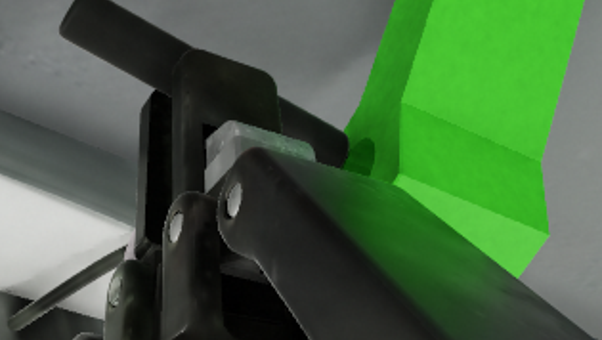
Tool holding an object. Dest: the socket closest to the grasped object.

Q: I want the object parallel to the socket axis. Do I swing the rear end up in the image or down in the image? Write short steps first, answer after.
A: Leading end at (337, 158)
50 mm back along its center line: (144, 51)
If it were straight, that would be at (133, 75)
The difference has a component of 27.2 px up in the image
At about 4.74 px/mm, that's 27.2 / 4.74 = 5.7 mm
Its rear end leans asin(5.7 / 50) = 7° that way, so its leading end points down in the image
So: down
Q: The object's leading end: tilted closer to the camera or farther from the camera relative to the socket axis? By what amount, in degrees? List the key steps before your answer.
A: If it were straight, the object would be seen about 67° from end-on
It's seen about 69° from end-on
Its rear end leans 69 - 67 = 2° farther from the camera, so its leading end points closer to the camera
So: 2 degrees closer
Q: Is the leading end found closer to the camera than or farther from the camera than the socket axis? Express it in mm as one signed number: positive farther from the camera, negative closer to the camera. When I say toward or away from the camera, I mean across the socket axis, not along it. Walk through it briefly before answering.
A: Leading end at (337, 158), socket at (357, 167)
Gap along the axis ≈ 2.3 mm
Pushed straight in, it lands at (346, 162)
Its miss has a component of 12.2 px farther from the camera
Scale that way ≈ 1.88 px/mm
Offset = 12.2 / 1.88 = 6.5 mm
So: +6.5
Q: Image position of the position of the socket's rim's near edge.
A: (371, 172)
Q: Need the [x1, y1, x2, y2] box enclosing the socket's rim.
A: [341, 137, 375, 198]
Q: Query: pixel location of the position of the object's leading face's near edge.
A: (347, 162)
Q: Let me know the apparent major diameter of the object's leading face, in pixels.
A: 52
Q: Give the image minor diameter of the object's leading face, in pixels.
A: 19
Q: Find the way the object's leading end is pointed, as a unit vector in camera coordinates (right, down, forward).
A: [0.85, 0.49, 0.20]
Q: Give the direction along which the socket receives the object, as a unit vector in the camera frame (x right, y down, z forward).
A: [0.89, 0.39, 0.25]
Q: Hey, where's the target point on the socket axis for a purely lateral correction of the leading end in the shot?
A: (348, 163)
